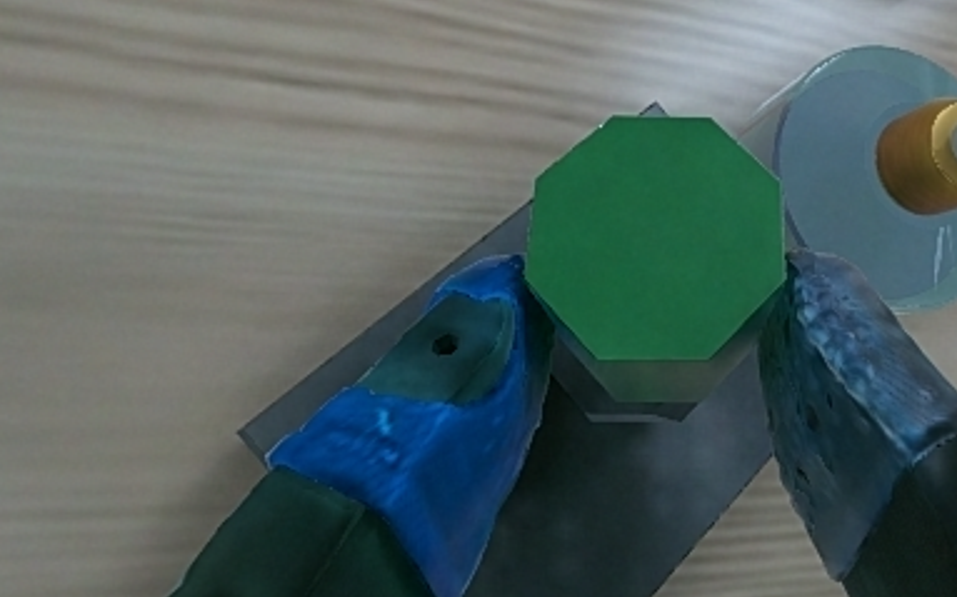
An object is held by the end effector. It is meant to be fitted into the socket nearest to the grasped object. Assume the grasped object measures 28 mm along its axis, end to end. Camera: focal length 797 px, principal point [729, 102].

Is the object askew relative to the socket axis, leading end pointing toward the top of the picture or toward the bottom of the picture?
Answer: down

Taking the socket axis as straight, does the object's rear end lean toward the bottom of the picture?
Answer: no

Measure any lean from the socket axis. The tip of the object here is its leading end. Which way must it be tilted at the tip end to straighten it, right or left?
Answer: left

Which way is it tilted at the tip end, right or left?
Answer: right
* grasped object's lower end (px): [662, 301]
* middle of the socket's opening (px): [644, 307]
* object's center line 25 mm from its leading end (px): [658, 238]
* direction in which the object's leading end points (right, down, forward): [-0.06, 0.47, 0.88]
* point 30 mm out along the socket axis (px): [718, 290]

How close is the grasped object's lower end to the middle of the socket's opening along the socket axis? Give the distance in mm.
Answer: Hard to tell when looking along the axis: probably 3 to 16 mm. A side view would settle it.
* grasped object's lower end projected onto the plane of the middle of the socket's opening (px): [644, 305]
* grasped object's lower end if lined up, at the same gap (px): [663, 303]
